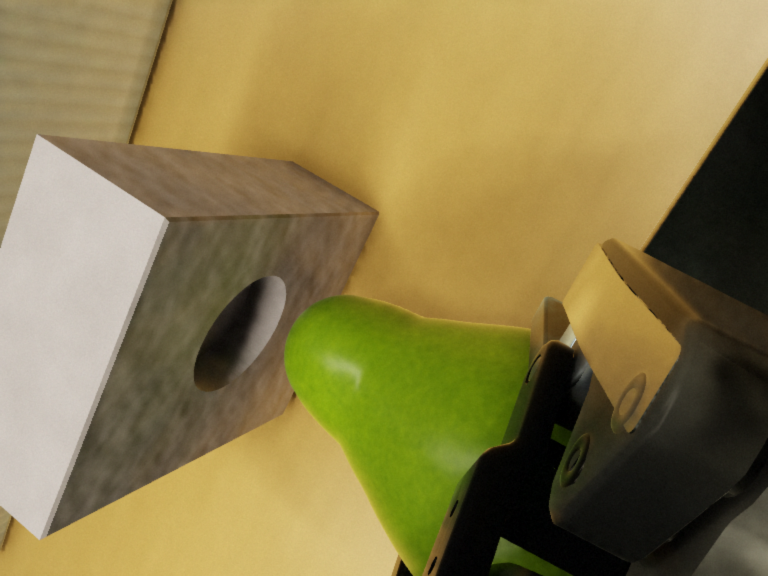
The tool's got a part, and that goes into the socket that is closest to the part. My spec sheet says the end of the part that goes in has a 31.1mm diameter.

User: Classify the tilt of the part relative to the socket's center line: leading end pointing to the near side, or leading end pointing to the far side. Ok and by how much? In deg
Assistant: Far side, 0.9°

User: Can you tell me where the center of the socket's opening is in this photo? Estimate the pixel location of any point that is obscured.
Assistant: (242, 334)

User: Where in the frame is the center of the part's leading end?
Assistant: (300, 325)

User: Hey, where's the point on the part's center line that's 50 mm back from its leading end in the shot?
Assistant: (463, 434)

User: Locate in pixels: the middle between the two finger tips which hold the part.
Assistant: (510, 438)

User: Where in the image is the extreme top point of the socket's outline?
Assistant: (281, 278)

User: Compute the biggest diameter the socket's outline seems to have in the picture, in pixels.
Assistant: 137 px

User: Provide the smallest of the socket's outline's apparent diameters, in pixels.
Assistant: 55 px

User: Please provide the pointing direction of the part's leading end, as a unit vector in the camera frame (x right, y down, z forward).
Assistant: [-0.81, -0.51, 0.30]

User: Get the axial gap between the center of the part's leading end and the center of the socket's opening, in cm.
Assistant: 1.25 cm
